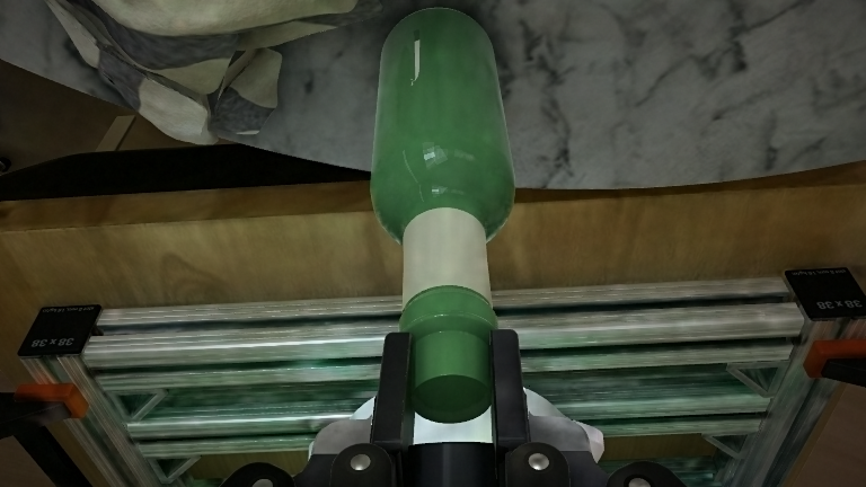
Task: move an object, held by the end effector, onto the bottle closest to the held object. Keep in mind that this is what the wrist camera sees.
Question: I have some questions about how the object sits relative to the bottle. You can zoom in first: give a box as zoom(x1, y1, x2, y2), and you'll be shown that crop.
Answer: zoom(360, 287, 560, 487)
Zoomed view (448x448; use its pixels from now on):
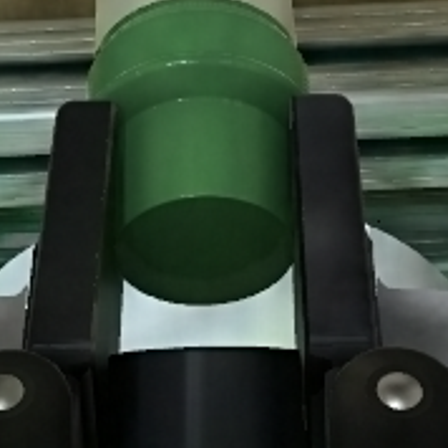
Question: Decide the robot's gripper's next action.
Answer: Swing the object's rear end 27 degrees to the near side, pivoting on its leading end. Shift the object 0.0031 m to the near side. Then slide it straight on.
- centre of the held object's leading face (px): [207, 356]
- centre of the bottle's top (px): [204, 253]
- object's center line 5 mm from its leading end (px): [208, 407]
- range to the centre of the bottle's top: 17.4 cm
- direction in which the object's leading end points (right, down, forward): [-0.02, -0.93, 0.36]
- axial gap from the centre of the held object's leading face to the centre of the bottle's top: 0.0106 m
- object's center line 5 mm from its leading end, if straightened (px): [209, 400]
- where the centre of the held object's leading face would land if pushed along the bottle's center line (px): [203, 270]
